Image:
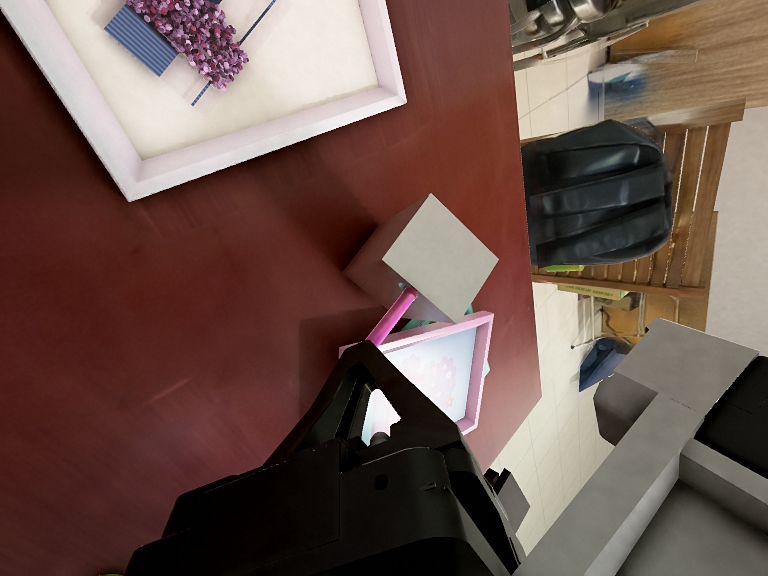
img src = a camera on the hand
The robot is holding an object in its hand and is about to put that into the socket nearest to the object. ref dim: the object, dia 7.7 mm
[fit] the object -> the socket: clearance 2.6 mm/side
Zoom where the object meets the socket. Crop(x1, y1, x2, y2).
crop(350, 230, 450, 330)
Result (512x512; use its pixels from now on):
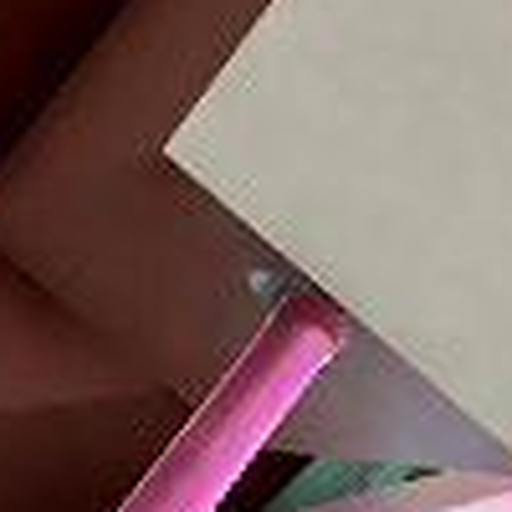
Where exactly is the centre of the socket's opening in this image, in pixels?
(297, 307)
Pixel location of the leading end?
(318, 312)
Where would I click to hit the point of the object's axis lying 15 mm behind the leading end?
(243, 409)
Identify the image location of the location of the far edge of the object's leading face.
(306, 328)
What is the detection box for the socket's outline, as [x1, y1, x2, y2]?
[248, 270, 347, 343]
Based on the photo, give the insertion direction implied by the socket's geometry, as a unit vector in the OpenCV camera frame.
[0.57, -0.79, 0.25]
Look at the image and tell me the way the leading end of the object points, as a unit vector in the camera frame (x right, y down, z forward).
[0.55, -0.65, 0.52]
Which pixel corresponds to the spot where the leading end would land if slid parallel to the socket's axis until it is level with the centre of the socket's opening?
(325, 302)
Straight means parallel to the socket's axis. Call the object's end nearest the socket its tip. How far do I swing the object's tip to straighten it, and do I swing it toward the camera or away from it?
17°, toward the camera
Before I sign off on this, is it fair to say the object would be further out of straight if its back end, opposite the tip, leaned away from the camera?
No
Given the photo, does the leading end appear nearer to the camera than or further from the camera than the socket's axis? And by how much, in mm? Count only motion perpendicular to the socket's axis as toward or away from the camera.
7.5 mm nearer
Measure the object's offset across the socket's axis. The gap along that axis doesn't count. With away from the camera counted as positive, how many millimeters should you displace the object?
7.5 mm
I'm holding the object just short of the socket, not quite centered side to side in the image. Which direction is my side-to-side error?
Rightward.
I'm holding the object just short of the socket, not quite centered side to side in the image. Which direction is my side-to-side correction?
Leftward.
